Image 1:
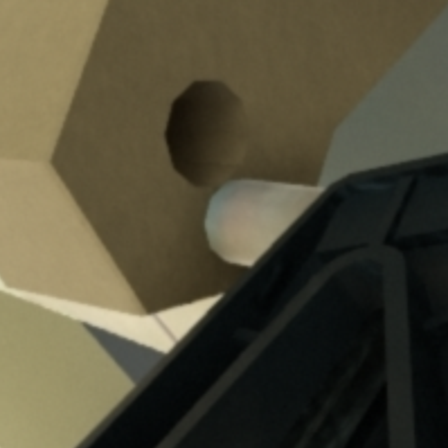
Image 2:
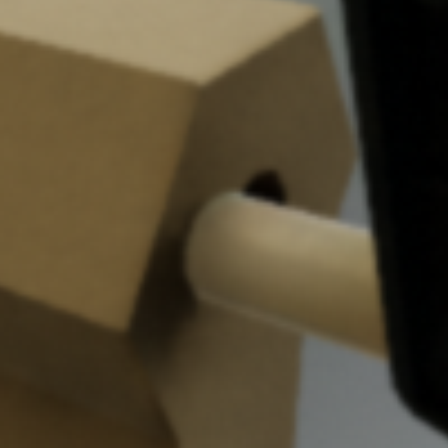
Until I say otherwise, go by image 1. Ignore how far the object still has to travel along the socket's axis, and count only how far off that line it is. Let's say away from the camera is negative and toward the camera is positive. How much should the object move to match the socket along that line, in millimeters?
+3.1 mm
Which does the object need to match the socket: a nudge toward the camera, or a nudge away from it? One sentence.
It needs a nudge toward the camera.
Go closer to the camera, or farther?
Closer.
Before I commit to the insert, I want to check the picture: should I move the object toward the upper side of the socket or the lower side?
Move it toward the upper side in the picture.
